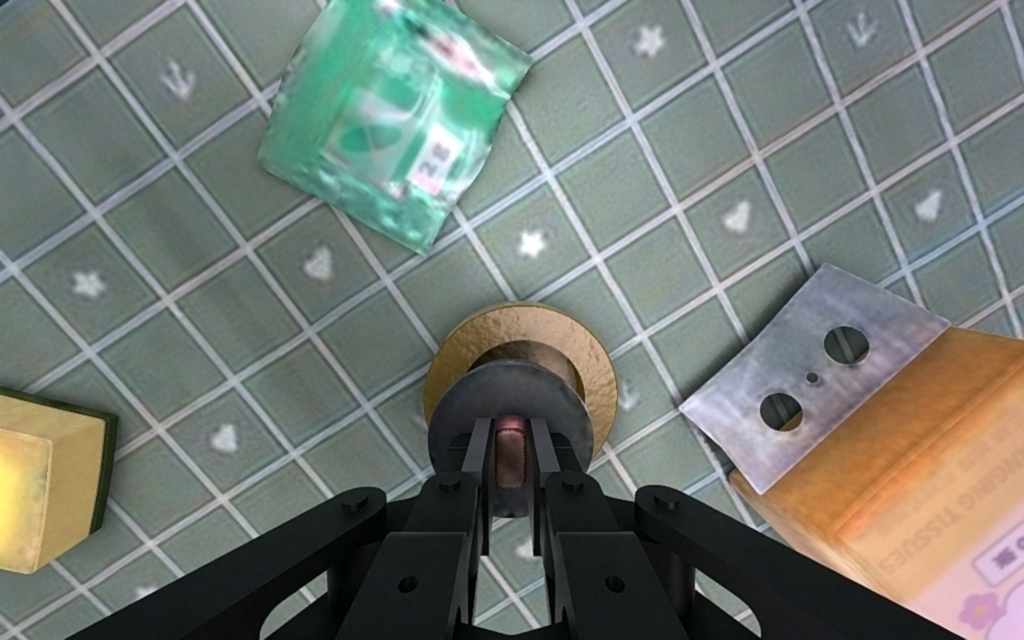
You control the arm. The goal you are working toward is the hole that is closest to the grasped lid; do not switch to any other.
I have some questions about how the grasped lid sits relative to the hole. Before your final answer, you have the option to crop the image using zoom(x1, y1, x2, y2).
zoom(390, 300, 700, 610)
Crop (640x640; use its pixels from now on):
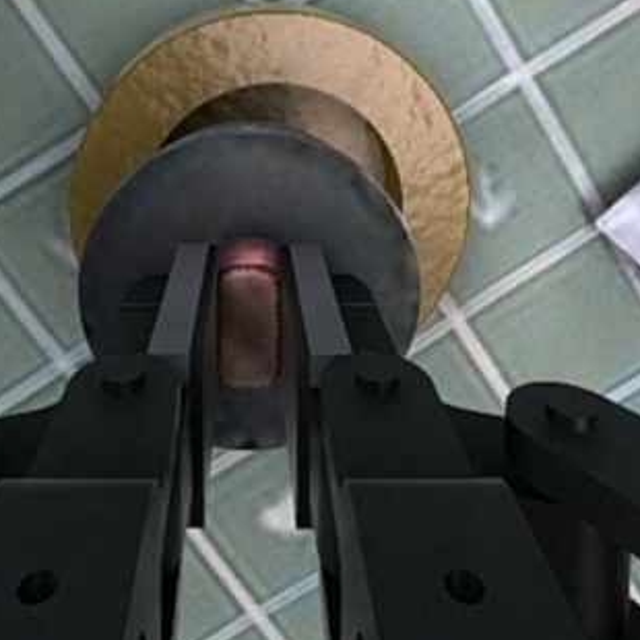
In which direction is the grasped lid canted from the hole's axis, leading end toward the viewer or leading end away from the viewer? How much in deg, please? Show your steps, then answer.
If it were straight, the grasped lid would be seen about 26° from end-on
It's seen about 26° from end-on
Its rear end leans 26 - 26 = 0°
Answer: 0 deg
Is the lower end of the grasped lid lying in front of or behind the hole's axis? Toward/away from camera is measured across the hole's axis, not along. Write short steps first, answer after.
Leading end at x=249, y=253, hole at x=273, y=211
Gap along the axis ≈ 23.8 mm
Pushed straight in, it lands at x=243, y=207
Its miss has a component of 9.2 px toward the viewer
Scale that way ≈ 4.03 px/mm
Offset = 9.2 / 4.03 = 2.3 mm
Answer: in front
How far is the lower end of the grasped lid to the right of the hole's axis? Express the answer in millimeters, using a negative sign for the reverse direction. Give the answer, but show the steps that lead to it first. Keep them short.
Leading end at x=249, y=253, hole at x=273, y=211
Gap along the axis ≈ 23.8 mm
Pushed straight in, it lands at x=243, y=207
Its miss has a component of 28.4 px to the left
Scale that way ≈ 4.25 px/mm
Offset = 28.4 / 4.25 = 6.7 mm
Answer: -6.7
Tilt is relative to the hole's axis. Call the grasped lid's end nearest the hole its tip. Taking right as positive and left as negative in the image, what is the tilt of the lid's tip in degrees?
4°
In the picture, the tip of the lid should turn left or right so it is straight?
left
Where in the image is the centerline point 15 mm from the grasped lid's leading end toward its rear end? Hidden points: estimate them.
x=249, y=292
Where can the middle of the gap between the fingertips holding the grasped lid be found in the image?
x=249, y=319
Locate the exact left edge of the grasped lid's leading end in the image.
x=115, y=274
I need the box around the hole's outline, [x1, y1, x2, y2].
[141, 83, 402, 332]
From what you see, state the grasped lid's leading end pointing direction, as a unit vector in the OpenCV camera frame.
[0.00, -0.16, 0.99]
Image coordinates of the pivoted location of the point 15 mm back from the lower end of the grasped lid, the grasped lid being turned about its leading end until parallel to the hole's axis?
x=254, y=291
